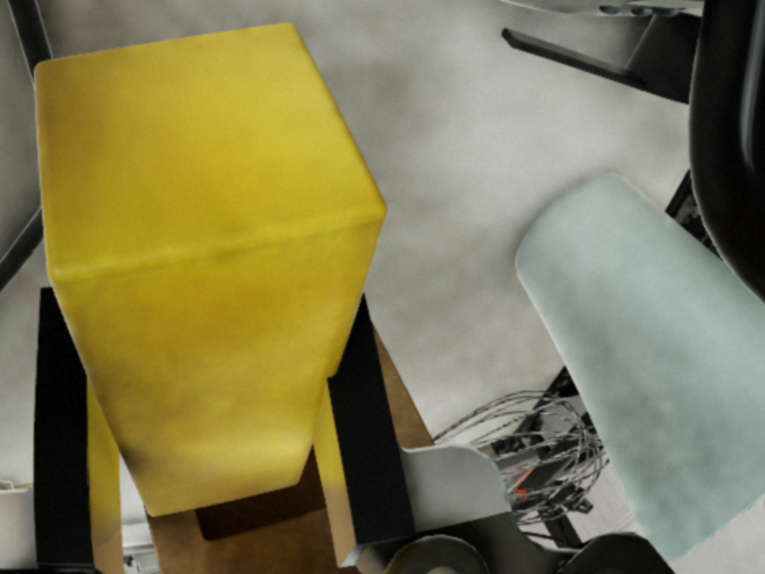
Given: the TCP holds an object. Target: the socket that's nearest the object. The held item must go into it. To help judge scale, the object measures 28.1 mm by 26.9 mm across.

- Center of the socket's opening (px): [261, 453]
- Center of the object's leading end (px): [208, 437]
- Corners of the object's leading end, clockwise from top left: [123, 389], [262, 360], [300, 485], [149, 518]
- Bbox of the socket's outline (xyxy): [166, 373, 362, 542]
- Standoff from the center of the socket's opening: 8.0 mm
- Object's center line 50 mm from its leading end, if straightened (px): [192, 270]
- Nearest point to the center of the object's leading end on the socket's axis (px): [262, 436]
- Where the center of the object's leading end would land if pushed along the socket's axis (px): [210, 454]
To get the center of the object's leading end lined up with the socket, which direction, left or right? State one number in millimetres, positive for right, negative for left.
10.0
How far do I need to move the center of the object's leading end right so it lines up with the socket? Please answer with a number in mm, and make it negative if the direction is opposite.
10.0
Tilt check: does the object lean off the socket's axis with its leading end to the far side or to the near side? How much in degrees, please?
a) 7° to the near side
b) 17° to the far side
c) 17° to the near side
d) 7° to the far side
d
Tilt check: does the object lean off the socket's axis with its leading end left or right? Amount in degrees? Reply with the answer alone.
Left, 1°
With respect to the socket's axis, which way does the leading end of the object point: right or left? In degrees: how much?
Left, 1°
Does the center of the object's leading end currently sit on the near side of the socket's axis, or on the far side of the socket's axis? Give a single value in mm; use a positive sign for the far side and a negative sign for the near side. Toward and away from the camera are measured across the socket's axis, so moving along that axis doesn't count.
0.2
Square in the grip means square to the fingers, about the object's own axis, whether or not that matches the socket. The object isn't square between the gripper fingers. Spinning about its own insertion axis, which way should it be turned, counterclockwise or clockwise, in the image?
clockwise
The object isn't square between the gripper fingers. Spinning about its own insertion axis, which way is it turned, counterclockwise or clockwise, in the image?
counterclockwise
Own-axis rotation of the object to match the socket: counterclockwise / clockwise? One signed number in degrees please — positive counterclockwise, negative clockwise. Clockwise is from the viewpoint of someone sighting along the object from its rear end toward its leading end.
2
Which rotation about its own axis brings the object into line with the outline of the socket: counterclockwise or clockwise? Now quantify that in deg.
Counterclockwise, 2°
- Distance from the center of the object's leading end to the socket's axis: 10.0 mm
